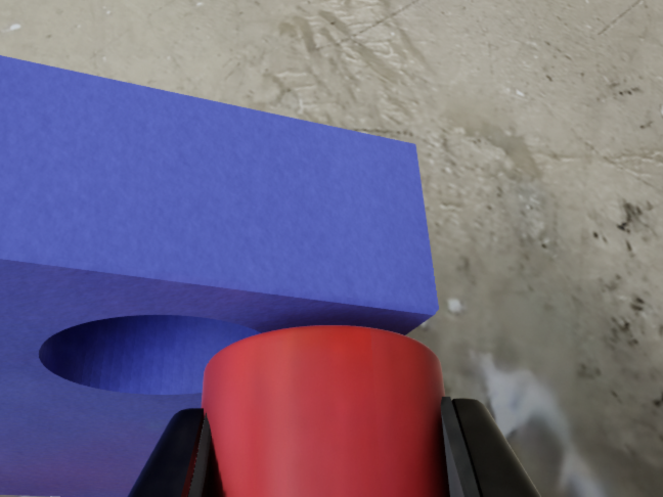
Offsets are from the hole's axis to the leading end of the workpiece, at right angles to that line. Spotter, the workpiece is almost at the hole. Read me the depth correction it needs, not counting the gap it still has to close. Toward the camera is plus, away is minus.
-8 mm
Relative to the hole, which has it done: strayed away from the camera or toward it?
toward
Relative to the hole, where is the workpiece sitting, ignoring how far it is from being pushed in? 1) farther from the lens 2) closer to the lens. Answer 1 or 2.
2
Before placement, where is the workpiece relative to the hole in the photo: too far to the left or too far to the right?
It's too far to the right.
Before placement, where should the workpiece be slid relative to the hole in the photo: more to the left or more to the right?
It should be slid more to the left.
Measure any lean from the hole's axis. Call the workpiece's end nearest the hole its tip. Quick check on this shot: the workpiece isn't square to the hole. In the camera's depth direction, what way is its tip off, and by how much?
Away from the camera, 2°
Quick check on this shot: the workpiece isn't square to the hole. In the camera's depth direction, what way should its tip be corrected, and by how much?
Toward the camera, 2°
